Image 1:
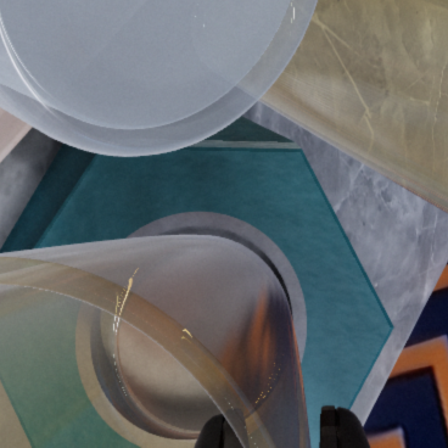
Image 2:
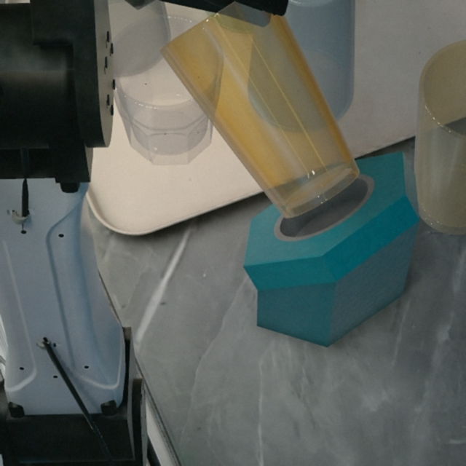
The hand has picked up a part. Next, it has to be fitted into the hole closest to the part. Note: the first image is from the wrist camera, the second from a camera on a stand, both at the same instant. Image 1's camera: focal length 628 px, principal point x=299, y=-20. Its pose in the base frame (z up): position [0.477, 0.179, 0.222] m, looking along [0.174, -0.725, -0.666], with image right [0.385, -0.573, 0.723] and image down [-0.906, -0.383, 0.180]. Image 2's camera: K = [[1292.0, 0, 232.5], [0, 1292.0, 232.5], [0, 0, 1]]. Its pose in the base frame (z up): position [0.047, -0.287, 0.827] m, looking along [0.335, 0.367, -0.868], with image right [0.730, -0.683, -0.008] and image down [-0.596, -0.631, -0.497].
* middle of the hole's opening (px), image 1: x=193, y=330
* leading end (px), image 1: x=201, y=333
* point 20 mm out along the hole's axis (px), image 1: x=190, y=357
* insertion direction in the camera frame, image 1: [-0.12, 0.14, 0.98]
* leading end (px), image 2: x=322, y=195
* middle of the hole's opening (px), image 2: x=323, y=207
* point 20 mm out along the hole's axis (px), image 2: x=309, y=183
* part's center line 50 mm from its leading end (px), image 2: x=283, y=132
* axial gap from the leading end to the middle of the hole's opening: 8.2 mm
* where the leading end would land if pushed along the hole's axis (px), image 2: x=327, y=204
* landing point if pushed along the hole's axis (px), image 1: x=201, y=323
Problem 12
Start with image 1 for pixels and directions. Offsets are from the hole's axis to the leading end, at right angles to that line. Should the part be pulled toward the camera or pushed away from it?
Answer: pushed
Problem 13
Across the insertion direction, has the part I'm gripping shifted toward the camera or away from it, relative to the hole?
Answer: It has shifted toward the camera.
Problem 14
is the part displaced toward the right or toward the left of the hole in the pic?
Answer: toward the right
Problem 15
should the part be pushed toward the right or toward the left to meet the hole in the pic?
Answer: toward the left
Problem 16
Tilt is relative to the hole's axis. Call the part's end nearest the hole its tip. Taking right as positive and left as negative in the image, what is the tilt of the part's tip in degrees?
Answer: 11°
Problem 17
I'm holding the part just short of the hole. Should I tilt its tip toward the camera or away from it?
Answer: Toward the camera.
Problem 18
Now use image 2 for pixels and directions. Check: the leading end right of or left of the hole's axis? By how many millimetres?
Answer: right, 3.3 mm
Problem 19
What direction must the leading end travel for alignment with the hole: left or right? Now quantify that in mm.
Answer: left, 3.3 mm
